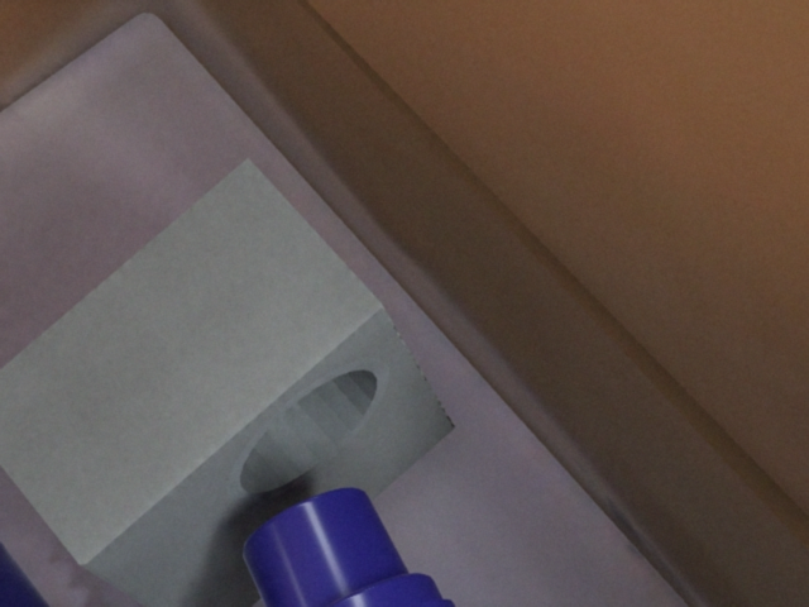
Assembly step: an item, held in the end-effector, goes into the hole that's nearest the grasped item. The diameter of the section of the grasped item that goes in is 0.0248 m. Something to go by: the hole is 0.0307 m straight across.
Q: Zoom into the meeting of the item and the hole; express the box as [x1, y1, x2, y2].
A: [80, 227, 460, 607]
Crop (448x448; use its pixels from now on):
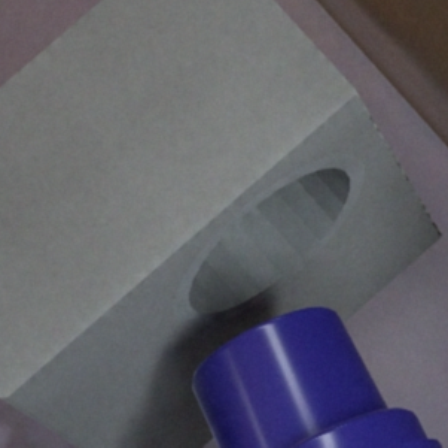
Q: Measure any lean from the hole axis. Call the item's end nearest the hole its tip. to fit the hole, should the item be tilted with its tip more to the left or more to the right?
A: left
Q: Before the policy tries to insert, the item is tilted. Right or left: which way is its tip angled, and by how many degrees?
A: Right, 13.8 degrees
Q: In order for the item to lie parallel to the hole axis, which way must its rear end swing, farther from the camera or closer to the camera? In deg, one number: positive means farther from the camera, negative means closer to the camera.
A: -3.3
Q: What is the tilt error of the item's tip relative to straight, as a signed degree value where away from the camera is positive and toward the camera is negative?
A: -3.3°
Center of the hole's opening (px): [270, 241]
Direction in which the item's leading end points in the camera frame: [-0.44, -0.84, 0.32]
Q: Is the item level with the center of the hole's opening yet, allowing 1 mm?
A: No
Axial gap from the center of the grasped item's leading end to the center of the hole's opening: 10.8 mm
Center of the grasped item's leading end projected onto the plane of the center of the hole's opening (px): [218, 293]
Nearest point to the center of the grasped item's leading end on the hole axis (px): [315, 292]
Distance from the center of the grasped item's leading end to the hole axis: 11.2 mm
